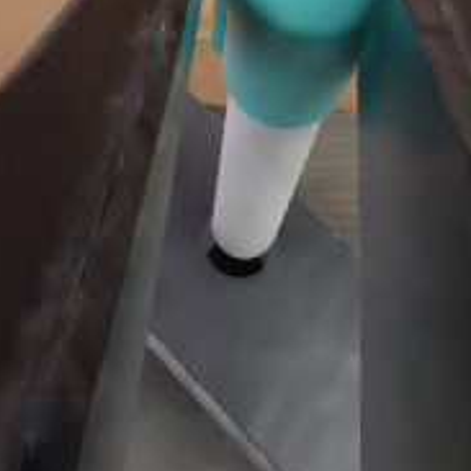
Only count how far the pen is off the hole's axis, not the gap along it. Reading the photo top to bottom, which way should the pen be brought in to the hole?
Toward the bottom
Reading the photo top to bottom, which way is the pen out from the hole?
Toward the top
